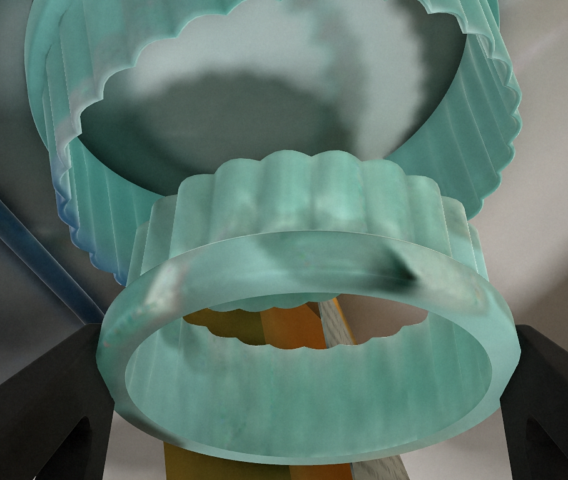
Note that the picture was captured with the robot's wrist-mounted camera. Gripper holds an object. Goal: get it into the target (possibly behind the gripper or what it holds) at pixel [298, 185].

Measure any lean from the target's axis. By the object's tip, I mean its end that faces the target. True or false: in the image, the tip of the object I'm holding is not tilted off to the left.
True

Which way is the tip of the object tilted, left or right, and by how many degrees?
Right, 11 degrees

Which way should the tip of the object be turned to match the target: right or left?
Left

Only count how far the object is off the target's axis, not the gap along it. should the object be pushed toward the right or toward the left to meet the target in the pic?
toward the right

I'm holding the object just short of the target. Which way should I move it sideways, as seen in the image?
Right.

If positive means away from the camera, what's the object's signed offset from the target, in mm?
+12.1 mm

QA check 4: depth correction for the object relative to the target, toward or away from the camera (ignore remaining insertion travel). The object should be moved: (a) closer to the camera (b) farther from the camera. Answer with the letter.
a
